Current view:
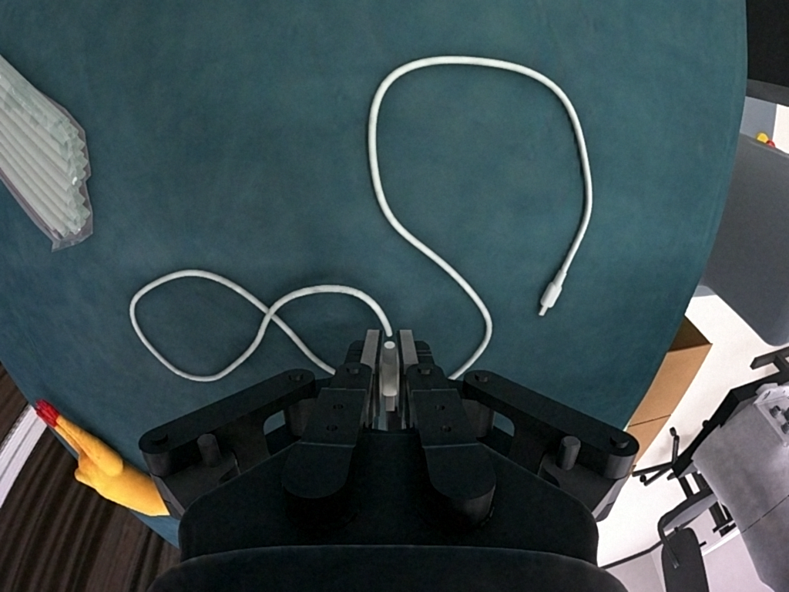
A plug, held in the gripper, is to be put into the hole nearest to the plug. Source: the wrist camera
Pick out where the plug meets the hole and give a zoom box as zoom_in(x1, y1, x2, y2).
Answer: zoom_in(320, 290, 490, 460)
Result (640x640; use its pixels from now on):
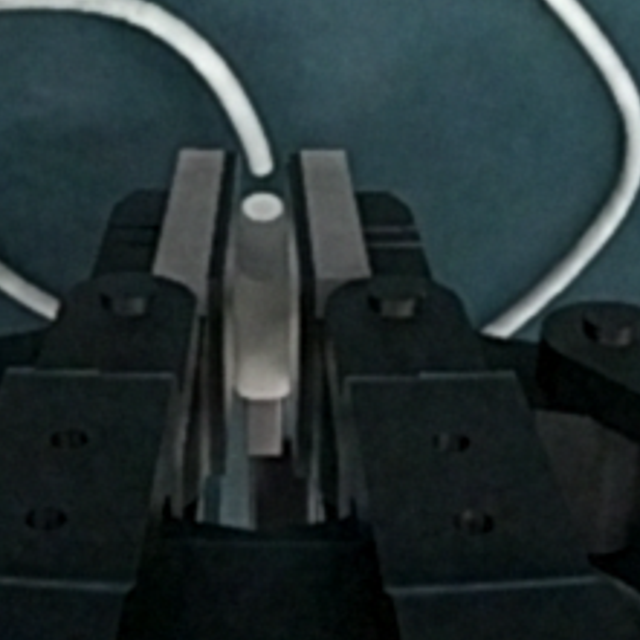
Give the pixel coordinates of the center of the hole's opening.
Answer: [282, 485]
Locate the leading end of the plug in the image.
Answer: [262, 415]
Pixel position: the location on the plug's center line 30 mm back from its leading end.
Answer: [262, 251]
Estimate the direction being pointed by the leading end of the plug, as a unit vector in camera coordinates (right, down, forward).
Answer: [-0.01, 0.80, 0.61]
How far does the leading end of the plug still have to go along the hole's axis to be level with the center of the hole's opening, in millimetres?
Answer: 14.3 mm
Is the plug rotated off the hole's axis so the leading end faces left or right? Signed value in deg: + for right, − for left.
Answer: -0.8
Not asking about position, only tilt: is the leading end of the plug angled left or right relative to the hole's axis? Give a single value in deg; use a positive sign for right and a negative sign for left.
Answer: -0.8
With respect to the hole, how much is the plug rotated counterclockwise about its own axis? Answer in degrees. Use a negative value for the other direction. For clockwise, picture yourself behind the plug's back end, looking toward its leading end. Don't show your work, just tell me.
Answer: 0.3
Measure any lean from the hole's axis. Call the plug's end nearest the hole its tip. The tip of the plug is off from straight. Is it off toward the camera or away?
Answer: away
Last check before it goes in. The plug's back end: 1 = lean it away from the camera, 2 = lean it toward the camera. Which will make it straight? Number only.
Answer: 1
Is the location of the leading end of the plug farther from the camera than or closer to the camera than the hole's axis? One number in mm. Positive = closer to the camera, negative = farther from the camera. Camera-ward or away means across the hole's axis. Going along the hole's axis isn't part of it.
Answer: -0.1
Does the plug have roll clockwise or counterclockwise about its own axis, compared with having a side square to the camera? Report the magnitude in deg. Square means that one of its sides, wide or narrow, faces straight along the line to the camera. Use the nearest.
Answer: counterclockwise, 1.5°
